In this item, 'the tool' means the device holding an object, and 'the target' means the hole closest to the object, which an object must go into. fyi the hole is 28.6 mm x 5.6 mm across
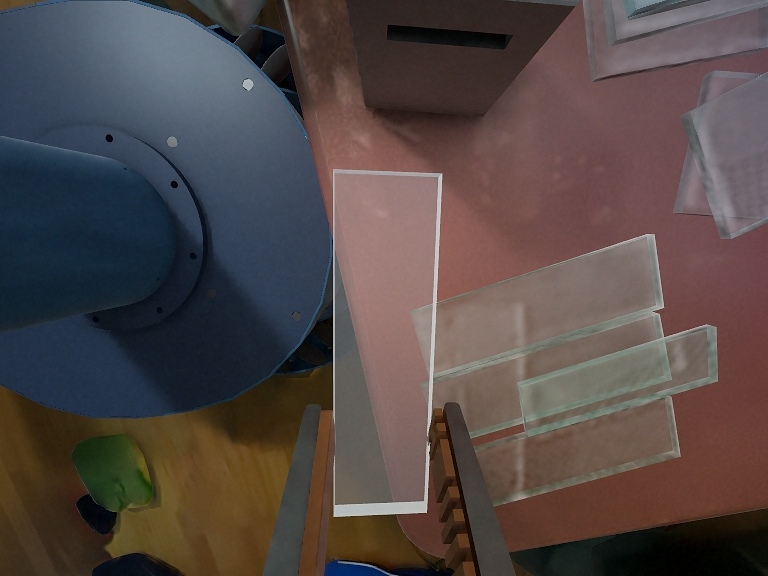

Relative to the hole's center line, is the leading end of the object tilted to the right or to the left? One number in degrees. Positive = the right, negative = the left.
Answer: -3

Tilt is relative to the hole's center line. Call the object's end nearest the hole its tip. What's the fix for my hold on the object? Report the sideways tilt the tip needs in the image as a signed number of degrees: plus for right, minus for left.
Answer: 3°

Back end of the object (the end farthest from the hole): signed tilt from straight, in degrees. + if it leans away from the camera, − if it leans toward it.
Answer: -3°

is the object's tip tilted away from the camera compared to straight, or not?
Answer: yes

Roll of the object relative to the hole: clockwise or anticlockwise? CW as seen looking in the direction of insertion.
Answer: clockwise

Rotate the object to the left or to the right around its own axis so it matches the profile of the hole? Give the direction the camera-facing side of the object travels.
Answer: left
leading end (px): (387, 173)
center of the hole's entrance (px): (447, 37)
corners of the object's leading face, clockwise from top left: (333, 169), (442, 173), (438, 177), (334, 173)
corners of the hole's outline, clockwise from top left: (386, 24), (513, 34), (504, 49), (386, 39)
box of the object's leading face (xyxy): [333, 169, 442, 177]
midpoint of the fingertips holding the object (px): (382, 422)
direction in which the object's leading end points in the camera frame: [0.02, -0.99, -0.14]
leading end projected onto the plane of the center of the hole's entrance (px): (398, 34)
